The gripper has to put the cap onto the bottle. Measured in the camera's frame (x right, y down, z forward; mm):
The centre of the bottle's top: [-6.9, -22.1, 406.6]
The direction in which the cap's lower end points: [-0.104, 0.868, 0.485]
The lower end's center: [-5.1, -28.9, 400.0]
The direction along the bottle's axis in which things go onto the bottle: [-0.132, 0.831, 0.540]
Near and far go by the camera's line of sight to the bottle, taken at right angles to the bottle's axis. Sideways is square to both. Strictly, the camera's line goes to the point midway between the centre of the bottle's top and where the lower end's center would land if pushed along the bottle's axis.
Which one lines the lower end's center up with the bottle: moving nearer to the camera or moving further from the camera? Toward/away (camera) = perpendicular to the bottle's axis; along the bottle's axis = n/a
further

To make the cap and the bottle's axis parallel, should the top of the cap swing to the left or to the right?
right

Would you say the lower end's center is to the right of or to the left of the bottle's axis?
right

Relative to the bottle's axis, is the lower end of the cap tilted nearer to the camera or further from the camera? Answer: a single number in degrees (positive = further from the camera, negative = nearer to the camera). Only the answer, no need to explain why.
-4
